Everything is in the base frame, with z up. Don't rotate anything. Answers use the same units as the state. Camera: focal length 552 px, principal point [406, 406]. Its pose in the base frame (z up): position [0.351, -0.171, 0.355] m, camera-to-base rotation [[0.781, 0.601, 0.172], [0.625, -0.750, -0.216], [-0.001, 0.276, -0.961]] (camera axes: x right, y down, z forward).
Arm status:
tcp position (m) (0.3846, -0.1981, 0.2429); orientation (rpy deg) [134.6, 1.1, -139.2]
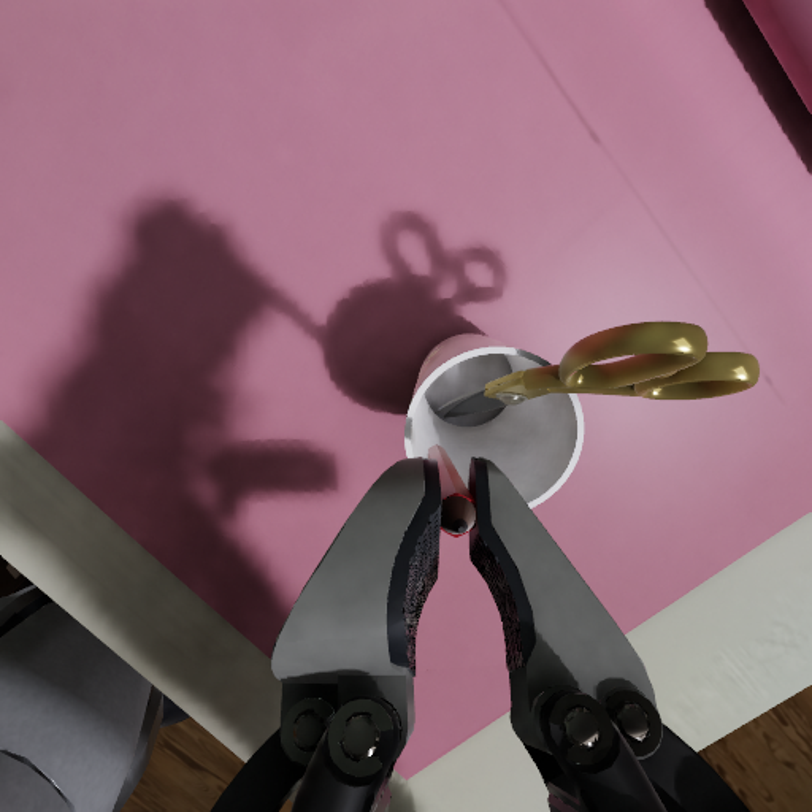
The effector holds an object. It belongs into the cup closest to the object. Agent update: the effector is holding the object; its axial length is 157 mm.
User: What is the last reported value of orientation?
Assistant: [134.6, 1.1, -139.2]

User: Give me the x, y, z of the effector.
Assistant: (0.3846, -0.1981, 0.2429)

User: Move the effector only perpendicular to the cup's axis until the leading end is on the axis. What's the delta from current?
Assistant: (0.0175, 0.0214, 0.0000)
